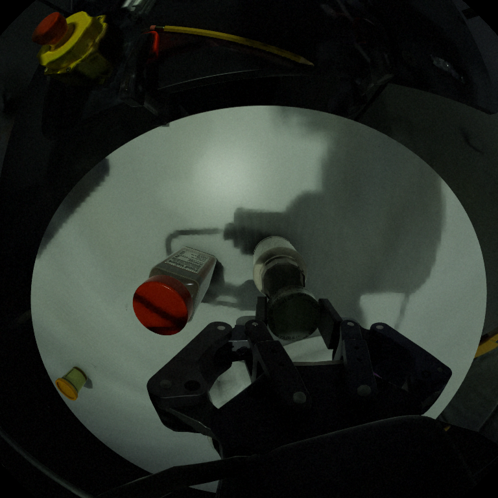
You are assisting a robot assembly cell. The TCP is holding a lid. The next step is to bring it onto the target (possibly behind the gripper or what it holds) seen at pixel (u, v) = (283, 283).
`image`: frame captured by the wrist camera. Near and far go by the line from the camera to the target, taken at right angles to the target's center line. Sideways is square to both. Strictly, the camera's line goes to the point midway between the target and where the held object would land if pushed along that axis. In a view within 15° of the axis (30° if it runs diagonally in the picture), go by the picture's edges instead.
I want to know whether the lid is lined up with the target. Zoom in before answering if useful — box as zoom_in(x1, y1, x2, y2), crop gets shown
zoom_in(220, 230, 370, 380)
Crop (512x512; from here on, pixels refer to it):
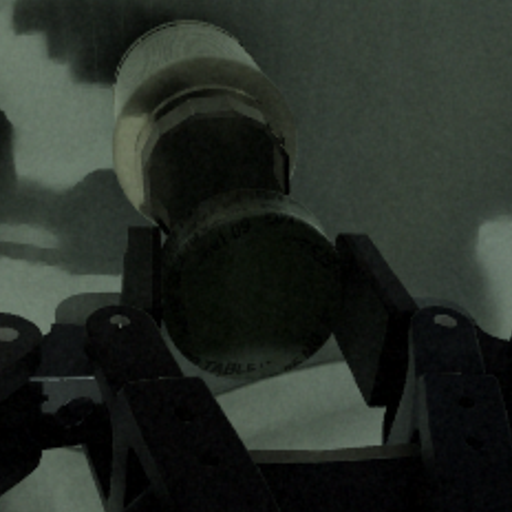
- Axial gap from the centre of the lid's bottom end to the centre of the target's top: 7 mm
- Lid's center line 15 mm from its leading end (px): (256, 302)
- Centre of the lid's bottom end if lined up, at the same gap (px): (221, 195)
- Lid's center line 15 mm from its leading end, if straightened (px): (256, 306)
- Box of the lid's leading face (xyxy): [157, 188, 331, 349]

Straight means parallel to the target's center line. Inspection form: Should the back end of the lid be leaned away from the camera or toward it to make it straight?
The back end should be leaned 3.5° away from the camera.

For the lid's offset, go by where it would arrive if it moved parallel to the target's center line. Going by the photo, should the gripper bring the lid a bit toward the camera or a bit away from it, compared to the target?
A bit toward the camera, 20 mm.

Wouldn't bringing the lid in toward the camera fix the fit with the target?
Yes
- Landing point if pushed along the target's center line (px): (240, 258)
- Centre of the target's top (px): (217, 182)
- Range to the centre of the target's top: 17.1 cm
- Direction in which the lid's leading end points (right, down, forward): [0.03, -0.15, 0.99]
